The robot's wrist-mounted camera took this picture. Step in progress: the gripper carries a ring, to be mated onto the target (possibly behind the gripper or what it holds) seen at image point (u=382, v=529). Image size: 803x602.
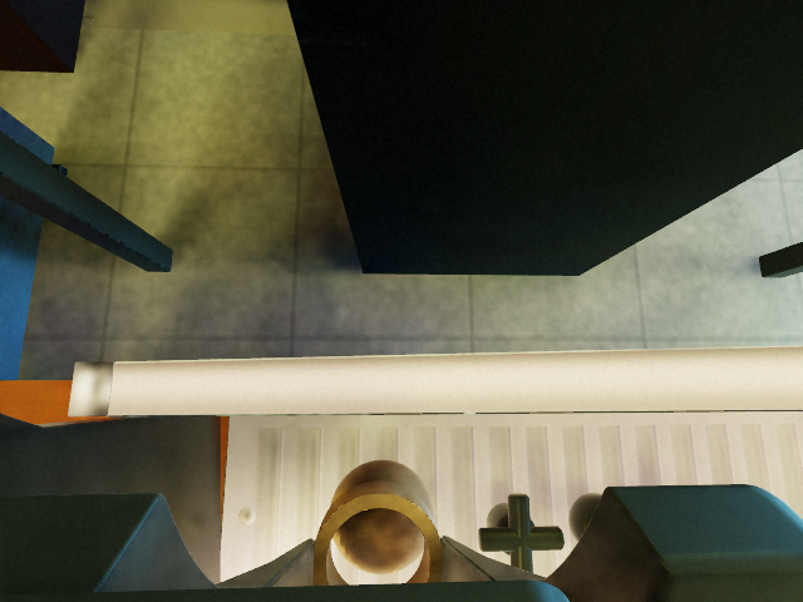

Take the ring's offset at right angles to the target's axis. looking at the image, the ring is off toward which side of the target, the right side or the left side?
the left side
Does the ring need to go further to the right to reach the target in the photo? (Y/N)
Y
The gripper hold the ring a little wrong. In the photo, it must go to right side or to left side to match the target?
Right side
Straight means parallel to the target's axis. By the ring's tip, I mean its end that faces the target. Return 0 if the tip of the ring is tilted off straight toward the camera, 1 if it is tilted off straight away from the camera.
0
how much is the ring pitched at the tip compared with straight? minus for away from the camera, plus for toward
+3°
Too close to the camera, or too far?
Too far.
